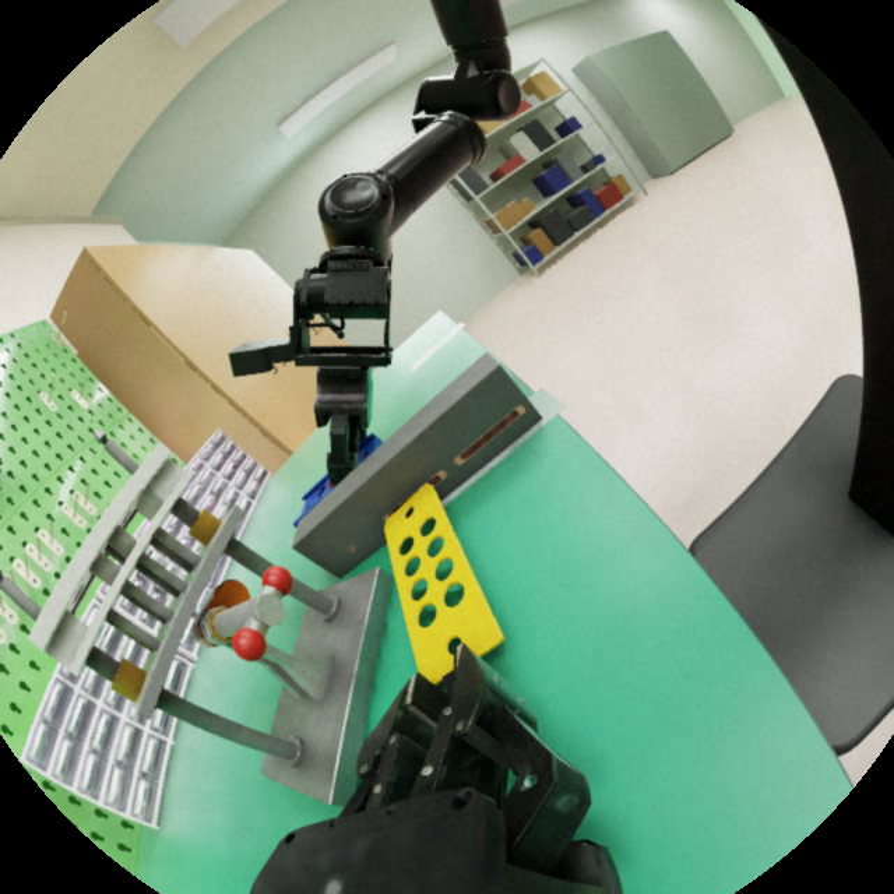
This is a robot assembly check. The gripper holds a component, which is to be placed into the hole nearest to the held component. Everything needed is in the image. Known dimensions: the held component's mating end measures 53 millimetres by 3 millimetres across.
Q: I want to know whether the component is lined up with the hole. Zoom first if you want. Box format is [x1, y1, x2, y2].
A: [250, 450, 550, 750]
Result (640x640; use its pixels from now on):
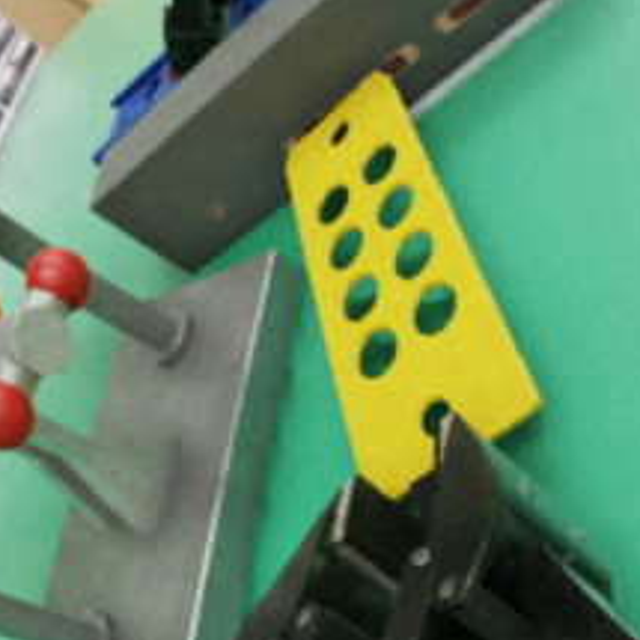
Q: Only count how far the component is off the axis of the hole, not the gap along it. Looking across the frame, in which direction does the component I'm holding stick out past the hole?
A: To the left.
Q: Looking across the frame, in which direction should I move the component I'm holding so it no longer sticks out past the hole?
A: To the right.
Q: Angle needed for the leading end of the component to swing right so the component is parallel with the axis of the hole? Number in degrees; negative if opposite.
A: 7
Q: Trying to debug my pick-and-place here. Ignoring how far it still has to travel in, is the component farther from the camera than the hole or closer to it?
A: Closer
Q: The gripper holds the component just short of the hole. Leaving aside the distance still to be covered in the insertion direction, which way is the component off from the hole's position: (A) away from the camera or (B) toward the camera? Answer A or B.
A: B
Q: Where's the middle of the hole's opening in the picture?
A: [349, 101]
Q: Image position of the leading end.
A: [333, 113]
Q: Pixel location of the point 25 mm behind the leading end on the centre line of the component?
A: [346, 153]
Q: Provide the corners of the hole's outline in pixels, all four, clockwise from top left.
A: [292, 139], [399, 51], [410, 62], [304, 148]
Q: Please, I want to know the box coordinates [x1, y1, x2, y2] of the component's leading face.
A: [287, 68, 381, 154]
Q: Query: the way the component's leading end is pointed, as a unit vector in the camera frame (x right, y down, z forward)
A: [-0.27, -0.43, 0.86]
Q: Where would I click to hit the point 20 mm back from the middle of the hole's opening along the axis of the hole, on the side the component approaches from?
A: [353, 134]
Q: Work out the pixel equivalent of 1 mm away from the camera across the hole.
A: 2.1
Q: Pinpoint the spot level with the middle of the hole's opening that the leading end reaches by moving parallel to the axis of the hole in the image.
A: [332, 98]
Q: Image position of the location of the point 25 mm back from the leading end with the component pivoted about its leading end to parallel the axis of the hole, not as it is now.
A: [337, 155]
